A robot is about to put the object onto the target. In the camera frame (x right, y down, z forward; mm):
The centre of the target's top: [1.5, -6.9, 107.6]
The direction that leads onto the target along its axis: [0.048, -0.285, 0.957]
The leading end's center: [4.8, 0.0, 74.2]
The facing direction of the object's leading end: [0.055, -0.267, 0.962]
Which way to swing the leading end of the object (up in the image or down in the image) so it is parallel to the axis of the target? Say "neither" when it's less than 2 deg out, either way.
neither
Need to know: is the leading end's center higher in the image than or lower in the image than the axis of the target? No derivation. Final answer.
Higher
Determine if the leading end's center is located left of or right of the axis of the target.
Right
